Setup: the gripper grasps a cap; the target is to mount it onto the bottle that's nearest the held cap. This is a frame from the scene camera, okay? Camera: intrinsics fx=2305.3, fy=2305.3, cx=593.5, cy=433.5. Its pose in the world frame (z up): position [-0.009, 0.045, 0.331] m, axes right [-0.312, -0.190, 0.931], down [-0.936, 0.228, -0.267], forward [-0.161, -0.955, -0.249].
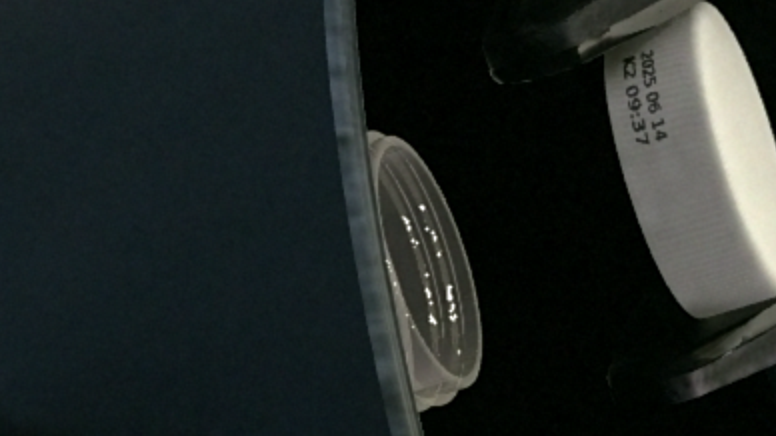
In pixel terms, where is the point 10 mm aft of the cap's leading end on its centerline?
x=731, y=150

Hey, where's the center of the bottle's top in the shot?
x=430, y=261

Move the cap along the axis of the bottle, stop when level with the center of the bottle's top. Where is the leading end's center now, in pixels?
x=435, y=243

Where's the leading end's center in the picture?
x=659, y=172

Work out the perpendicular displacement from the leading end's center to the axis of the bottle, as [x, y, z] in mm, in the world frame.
[-1.8, 4.6, 0.0]

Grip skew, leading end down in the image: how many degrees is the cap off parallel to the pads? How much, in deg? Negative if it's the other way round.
+1

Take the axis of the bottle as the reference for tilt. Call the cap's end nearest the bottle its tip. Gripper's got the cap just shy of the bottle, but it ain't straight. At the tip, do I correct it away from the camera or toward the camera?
Toward

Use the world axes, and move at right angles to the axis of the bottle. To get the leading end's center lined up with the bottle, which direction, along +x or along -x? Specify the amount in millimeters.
-x, 2 mm

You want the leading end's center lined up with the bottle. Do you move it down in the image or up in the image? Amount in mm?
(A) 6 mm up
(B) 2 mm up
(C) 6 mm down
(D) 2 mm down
D

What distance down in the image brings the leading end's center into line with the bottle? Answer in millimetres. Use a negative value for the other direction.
+2

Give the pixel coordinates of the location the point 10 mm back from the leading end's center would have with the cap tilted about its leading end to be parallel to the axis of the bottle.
x=731, y=150

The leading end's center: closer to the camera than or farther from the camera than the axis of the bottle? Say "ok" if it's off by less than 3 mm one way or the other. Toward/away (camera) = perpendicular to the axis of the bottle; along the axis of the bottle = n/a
farther

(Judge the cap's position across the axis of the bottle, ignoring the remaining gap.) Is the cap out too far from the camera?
Yes

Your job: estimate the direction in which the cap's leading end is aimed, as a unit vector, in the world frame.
[0.01, -0.03, -1.00]
